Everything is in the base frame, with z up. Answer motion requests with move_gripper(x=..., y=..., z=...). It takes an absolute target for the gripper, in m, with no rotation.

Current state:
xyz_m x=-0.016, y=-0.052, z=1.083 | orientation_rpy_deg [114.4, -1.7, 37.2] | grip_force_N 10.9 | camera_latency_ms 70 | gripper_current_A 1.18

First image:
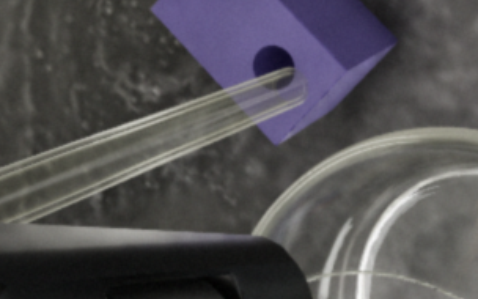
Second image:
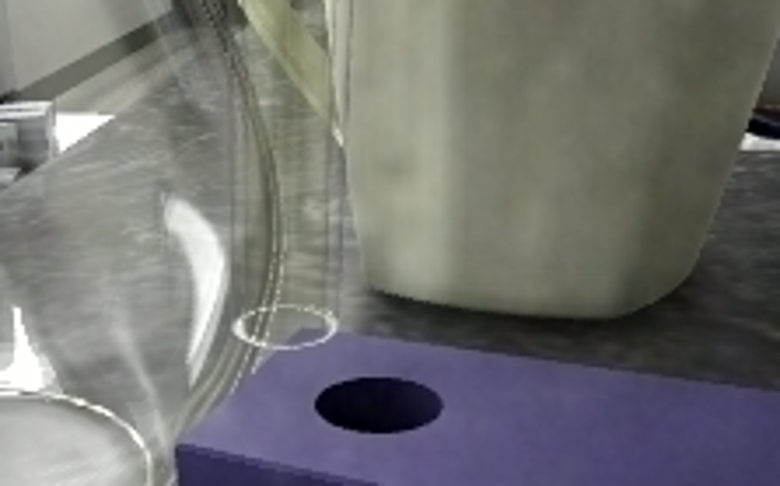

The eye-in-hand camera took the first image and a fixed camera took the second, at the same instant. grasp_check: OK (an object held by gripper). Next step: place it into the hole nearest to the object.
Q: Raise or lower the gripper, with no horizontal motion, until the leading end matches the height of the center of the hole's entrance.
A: move_gripper(x=-0.016, y=-0.052, z=1.074)
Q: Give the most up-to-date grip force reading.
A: 10.9 N
